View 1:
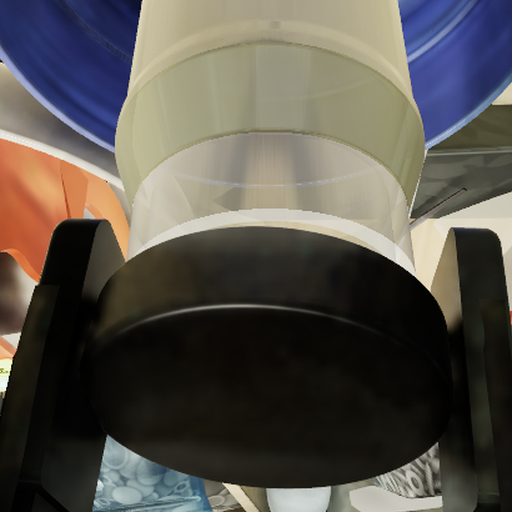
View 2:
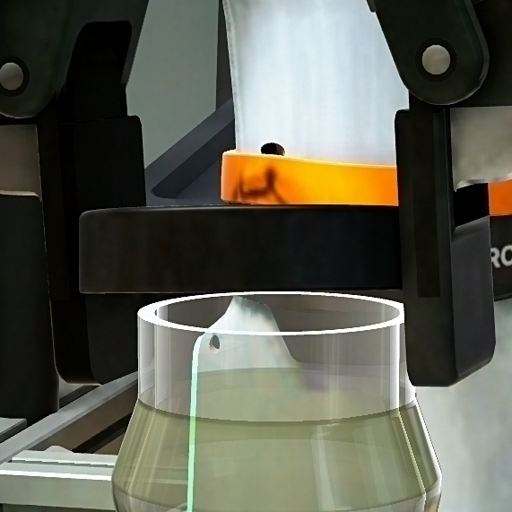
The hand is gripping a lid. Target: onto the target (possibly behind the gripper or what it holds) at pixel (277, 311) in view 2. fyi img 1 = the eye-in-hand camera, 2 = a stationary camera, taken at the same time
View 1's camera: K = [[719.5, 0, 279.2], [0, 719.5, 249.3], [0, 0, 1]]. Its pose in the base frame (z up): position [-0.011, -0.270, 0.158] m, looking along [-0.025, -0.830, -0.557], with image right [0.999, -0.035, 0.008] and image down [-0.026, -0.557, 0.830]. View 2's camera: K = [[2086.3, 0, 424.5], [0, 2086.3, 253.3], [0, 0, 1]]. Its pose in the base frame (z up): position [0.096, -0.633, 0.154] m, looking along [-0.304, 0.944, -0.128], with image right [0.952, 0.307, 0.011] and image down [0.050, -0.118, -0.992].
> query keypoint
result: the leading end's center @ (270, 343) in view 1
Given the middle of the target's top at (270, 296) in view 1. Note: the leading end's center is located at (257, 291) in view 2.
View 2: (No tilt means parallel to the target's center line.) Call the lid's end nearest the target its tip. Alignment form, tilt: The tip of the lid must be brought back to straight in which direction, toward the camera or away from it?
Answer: The tip must be brought back 8° away from the camera.

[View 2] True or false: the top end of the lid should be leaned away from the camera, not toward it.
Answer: False

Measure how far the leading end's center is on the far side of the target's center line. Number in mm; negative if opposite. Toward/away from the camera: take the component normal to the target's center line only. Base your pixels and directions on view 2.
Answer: -6.1
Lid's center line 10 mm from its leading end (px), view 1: (265, 405)
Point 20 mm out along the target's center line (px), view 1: (270, 436)
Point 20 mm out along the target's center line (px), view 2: (278, 174)
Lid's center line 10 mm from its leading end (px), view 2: (257, 220)
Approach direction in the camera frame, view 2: [-0.01, 0.99, 0.13]
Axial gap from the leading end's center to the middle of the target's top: 3.9 mm
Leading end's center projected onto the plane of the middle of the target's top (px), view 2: (257, 318)
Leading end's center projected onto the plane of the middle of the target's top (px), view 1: (270, 319)
